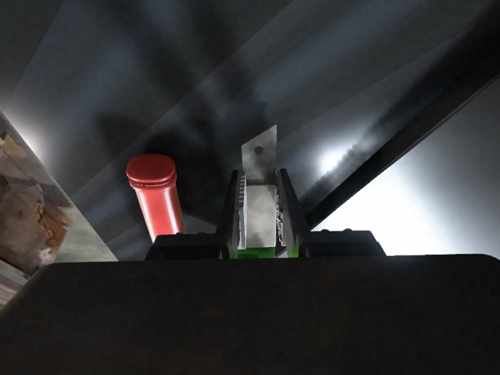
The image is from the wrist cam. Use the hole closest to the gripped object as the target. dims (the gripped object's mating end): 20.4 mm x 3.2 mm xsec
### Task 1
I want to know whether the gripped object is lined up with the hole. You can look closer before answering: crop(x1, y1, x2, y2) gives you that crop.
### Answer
crop(170, 140, 340, 310)
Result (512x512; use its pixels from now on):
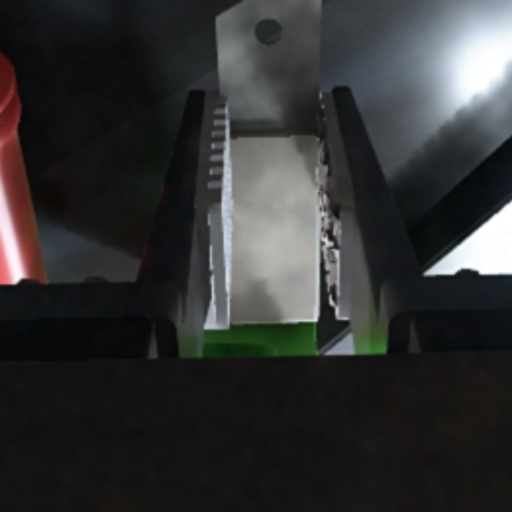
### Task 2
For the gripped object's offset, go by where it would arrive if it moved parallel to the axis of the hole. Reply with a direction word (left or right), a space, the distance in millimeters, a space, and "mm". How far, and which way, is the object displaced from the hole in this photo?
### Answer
right 8.0 mm
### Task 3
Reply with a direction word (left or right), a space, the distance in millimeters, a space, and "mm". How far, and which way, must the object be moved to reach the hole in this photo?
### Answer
left 8.0 mm
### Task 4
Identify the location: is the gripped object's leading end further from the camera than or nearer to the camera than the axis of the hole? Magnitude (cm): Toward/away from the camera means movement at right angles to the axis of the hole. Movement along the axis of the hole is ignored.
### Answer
further, 0.64 cm
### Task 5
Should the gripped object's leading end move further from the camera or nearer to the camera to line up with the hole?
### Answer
nearer
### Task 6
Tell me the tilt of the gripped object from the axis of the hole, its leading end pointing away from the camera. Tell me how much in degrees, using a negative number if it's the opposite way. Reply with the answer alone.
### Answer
-18
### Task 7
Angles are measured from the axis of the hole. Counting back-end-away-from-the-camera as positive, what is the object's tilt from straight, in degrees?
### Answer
18 degrees
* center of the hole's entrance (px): (227, 355)
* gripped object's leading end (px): (272, 323)
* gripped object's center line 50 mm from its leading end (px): (274, 133)
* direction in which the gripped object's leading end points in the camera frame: [0.01, 0.83, 0.55]
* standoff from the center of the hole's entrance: 0.84 cm
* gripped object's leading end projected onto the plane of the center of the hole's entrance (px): (267, 339)
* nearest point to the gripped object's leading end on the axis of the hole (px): (230, 340)
